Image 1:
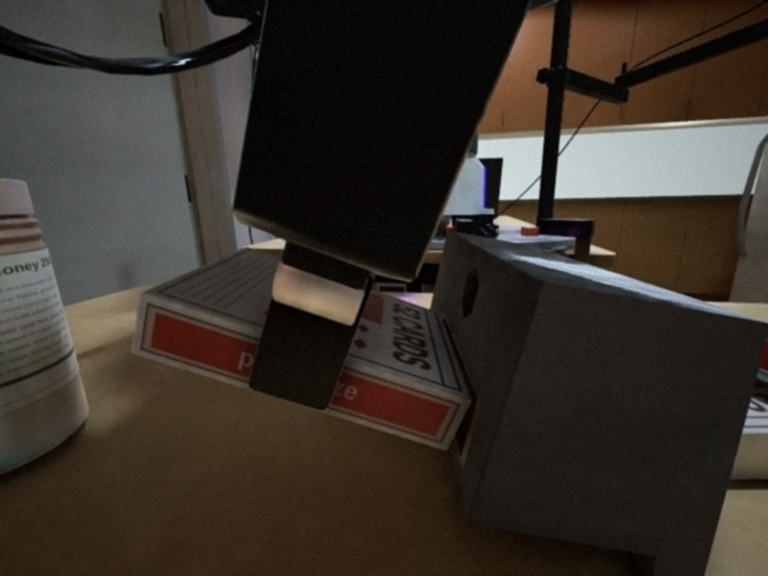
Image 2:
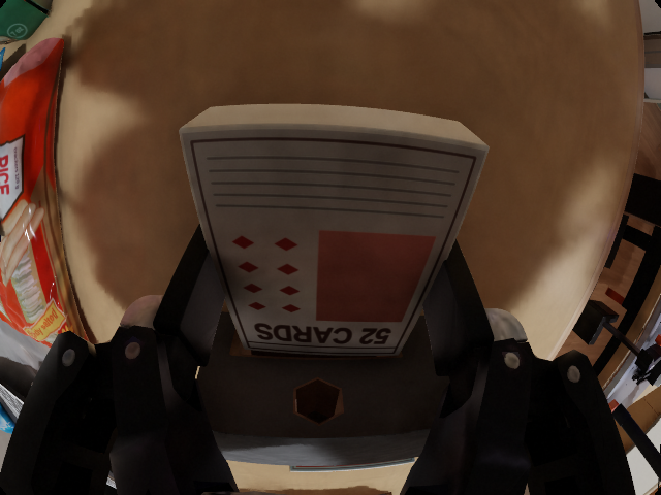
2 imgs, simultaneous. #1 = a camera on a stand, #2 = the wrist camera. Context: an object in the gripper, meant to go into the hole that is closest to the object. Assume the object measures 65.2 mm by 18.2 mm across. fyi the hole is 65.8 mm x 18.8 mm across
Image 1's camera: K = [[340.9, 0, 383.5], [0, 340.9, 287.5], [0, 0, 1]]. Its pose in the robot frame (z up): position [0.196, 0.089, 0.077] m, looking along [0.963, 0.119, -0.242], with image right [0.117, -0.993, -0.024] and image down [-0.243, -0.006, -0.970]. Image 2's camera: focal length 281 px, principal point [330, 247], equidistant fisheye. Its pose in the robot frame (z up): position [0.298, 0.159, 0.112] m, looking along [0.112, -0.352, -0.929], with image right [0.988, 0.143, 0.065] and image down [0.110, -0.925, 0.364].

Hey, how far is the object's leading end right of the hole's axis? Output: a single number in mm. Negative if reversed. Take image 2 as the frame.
2
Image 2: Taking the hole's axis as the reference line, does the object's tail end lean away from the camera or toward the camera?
Toward
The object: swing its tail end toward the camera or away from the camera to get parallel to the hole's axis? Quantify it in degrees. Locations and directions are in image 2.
Away, 9°
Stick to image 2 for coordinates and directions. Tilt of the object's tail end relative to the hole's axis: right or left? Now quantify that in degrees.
Left, 1°
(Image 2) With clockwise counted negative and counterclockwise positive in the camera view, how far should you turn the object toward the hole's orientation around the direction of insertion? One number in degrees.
+3°
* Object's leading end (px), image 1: [443, 366]
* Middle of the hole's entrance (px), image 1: [450, 370]
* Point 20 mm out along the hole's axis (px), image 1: [395, 360]
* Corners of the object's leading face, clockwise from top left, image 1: [440, 312], [473, 400], [446, 452], [425, 346]
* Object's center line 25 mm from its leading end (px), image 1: [378, 345]
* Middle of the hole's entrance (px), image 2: [316, 340]
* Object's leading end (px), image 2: [322, 336]
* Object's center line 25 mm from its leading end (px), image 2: [324, 302]
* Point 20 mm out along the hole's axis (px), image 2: [318, 308]
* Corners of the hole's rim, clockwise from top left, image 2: [244, 320], [386, 323], [394, 355], [237, 353]
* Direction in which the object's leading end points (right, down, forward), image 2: [-0.05, 0.74, 0.67]
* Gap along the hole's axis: 2 mm
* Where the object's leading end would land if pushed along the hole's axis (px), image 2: [321, 340]
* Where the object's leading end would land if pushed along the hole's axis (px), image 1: [449, 367]
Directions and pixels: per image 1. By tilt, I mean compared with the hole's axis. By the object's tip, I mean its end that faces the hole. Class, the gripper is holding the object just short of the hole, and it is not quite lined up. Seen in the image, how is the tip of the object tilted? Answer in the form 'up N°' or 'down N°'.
down 8°
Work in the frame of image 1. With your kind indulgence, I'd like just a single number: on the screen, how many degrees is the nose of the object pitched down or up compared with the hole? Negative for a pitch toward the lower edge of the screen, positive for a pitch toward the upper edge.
-8°
